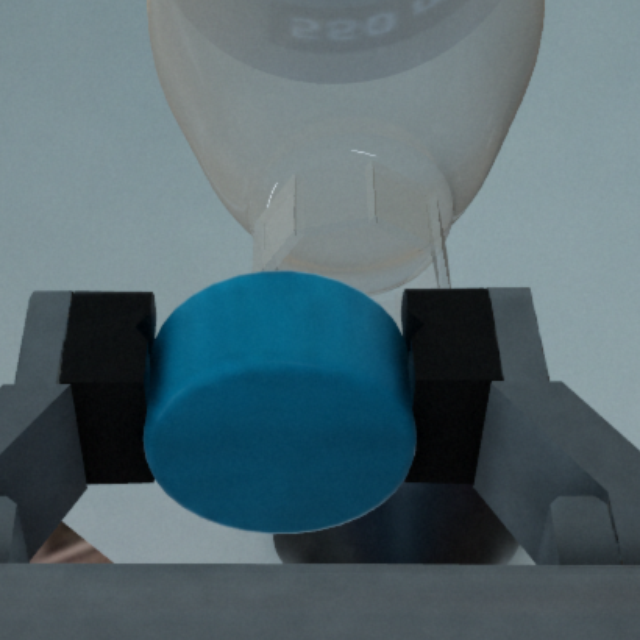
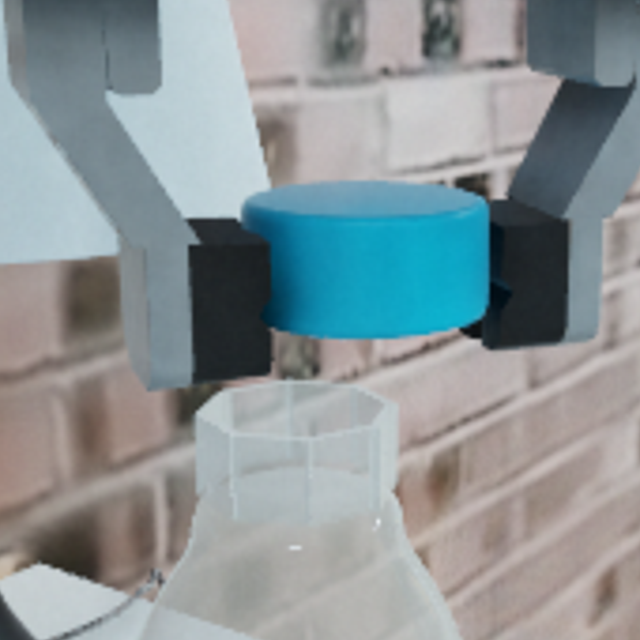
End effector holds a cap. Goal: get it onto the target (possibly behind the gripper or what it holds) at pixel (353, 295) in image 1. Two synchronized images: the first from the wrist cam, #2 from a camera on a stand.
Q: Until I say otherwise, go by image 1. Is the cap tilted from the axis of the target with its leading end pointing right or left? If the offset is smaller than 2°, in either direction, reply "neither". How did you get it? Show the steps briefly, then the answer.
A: Leading end at (278, 361)
10 mm back along its center line: (278, 423)
If it were straight, that would be at (277, 422)
The difference has a component of 1.4 px right
At about 8.68 px/mm, that's 1.4 / 8.68 = 0.2 mm
Its rear end leans asin(0.2 / 10) = 1° that way, so its leading end points left
Answer: neither
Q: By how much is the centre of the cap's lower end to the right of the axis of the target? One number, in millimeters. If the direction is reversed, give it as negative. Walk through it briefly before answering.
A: Leading end at (278, 361), target at (353, 295)
Gap along the axis ≈ 12.2 mm
Pushed straight on, it lands at (280, 292)
Its miss has a component of 73.3 px left
Scale that way ≈ 7.95 px/mm
Offset = 73.3 / 7.95 = 9.2 mm
Answer: -9.2
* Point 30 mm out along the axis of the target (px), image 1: (359, 477)
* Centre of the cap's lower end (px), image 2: (368, 312)
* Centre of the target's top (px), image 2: (297, 408)
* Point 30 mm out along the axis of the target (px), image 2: (296, 176)
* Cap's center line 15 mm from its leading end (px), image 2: (366, 197)
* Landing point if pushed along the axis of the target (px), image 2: (367, 401)
